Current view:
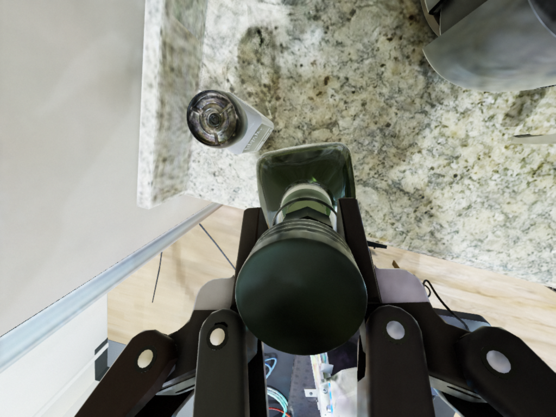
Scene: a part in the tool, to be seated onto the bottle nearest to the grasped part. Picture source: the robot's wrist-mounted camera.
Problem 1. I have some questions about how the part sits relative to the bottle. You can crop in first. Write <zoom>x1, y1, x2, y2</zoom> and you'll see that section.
<zoom>200, 150, 410, 360</zoom>
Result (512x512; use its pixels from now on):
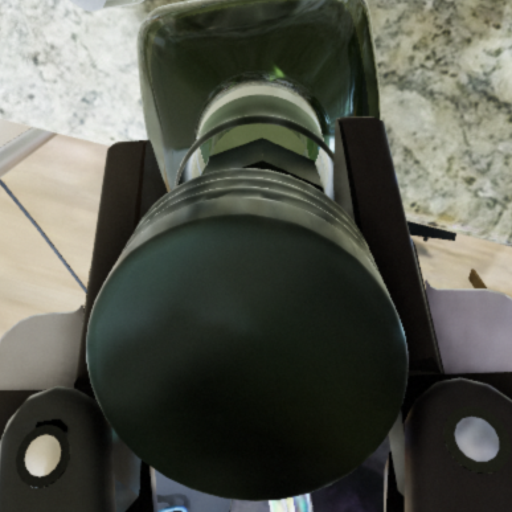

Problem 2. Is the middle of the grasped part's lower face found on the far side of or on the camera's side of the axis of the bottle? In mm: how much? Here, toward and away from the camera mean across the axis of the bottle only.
Camera's side, 3 mm

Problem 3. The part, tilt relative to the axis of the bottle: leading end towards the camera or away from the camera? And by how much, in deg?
Away, 3 degrees

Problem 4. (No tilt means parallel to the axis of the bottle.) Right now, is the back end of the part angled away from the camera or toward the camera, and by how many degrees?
Toward the camera, 3 degrees

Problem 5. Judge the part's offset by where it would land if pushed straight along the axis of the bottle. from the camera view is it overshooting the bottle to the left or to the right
to the left

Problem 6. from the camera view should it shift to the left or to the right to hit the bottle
to the right

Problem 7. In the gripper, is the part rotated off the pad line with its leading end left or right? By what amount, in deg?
Right, 1 degree
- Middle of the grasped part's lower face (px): (246, 286)
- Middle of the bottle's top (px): (258, 238)
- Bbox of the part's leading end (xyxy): [124, 166, 375, 395]
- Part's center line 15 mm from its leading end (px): (241, 357)
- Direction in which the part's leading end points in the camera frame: [0.12, -0.23, 0.97]
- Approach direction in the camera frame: [0.12, -0.27, 0.96]
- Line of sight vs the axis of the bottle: 25 degrees
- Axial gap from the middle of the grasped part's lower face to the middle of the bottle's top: 20 mm
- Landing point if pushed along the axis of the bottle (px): (249, 222)
